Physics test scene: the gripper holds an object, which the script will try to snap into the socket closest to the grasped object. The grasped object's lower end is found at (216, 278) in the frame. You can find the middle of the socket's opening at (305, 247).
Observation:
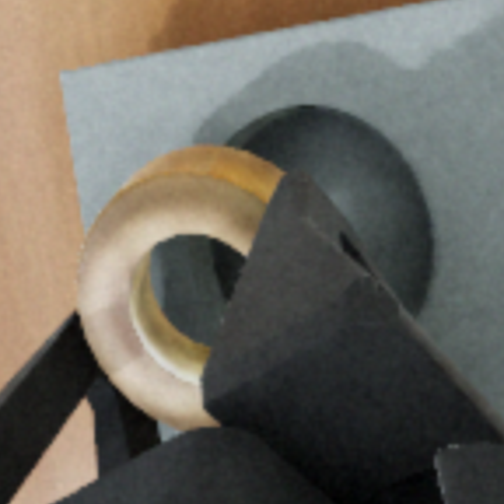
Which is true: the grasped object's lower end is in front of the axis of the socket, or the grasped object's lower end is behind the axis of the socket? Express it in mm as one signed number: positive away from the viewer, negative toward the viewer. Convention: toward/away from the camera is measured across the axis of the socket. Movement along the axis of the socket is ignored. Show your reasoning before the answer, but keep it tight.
Leading end at (216, 278), socket at (305, 247)
Gap along the axis ≈ 10.7 mm
Pushed straight in, it lands at (237, 270)
Its miss has a component of 71.9 px away from the viewer
Scale that way ≈ 5.25 px/mm
Offset = 71.9 / 5.25 = 13.7 mm
Final answer: 13.7
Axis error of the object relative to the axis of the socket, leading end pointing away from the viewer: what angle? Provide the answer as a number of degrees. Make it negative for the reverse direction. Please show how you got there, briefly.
Leading end at (216, 278)
10 mm back along its center line: (203, 299)
If it were straight, that would be at (194, 286)
The difference has a component of 2.9 px toward the viewer
At about 5.6 px/mm, that's 2.9 / 5.6 = 0.5 mm
Its back end leans asin(0.5 / 10) = 3° that way, so its leading end points away from the viewer
Final answer: 3
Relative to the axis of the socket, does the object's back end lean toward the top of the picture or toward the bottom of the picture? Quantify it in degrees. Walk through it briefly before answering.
Leading end at (216, 278)
10 mm back along its center line: (203, 299)
If it were straight, that would be at (194, 286)
The difference has a component of 16.1 px toward the bottom of the picture
At about 6.1 px/mm, that's 16.1 / 6.1 = 2.6 mm
Its back end leans asin(2.6 / 10) = 15° that way, so its leading end points toward the top of the picture
Final answer: 15° down
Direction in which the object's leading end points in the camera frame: [0.18, -0.37, 0.91]
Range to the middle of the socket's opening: 18.9 cm
